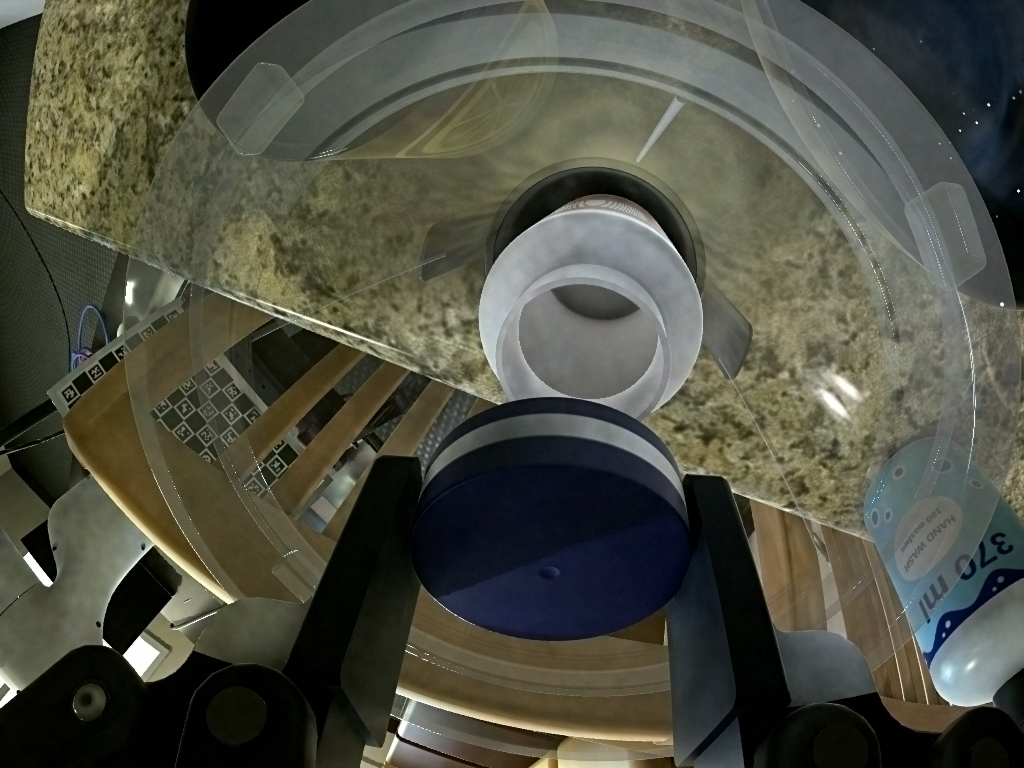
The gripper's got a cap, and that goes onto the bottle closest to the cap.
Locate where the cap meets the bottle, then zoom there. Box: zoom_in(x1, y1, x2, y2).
zoom_in(370, 200, 820, 650)
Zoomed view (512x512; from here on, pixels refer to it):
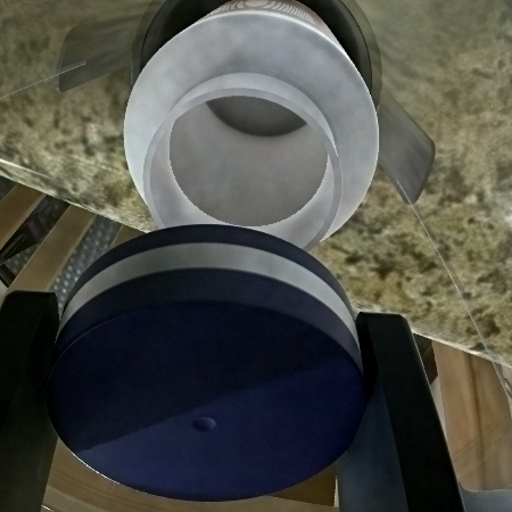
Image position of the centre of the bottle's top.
[241, 187]
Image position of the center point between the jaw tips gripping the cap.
[208, 352]
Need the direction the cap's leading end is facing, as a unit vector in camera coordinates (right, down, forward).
[0.09, -0.50, 0.86]
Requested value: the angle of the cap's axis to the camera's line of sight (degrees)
45 degrees
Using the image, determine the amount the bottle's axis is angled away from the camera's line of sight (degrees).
23 degrees
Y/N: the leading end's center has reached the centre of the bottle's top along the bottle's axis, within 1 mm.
no
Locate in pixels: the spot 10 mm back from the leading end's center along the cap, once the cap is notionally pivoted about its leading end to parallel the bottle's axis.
[195, 397]
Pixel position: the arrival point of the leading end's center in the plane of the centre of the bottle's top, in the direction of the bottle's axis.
[225, 266]
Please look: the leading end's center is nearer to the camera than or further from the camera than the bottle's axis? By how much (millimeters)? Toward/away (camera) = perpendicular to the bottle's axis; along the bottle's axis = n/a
further, 14.8 mm
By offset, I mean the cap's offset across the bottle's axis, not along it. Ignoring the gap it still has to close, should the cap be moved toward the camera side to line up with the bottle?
Yes
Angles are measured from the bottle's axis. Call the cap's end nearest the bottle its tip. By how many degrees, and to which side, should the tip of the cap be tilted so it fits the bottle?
7° to the right
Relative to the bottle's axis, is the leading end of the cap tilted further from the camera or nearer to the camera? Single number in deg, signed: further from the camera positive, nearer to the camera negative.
-4
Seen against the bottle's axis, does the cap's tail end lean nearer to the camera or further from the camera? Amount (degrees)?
further, 4 degrees
